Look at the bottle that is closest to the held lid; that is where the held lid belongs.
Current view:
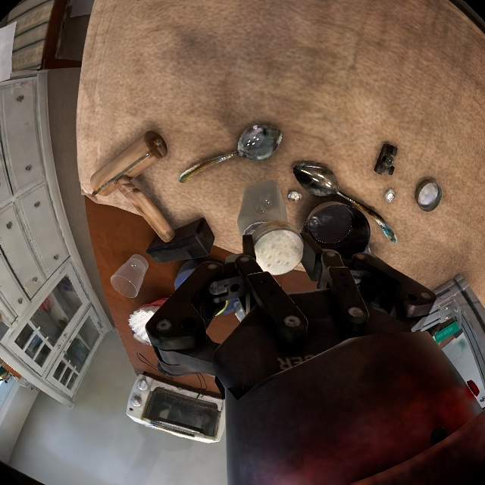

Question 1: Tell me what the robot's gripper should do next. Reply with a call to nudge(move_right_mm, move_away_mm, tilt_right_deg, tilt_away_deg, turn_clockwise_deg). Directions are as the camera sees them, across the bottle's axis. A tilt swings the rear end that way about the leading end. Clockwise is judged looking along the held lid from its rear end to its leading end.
nudge(-10.2, 13.6, -10, 4, 0)
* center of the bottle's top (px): (262, 245)
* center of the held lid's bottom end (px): (274, 242)
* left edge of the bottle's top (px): (242, 244)
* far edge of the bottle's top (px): (261, 261)
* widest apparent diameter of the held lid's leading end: 52 px
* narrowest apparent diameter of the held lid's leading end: 43 px
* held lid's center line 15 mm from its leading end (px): (278, 253)
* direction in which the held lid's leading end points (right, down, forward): [-0.06, -0.50, 0.86]
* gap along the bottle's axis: 1.46 cm
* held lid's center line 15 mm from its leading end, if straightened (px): (274, 254)
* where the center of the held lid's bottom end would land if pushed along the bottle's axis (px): (274, 232)
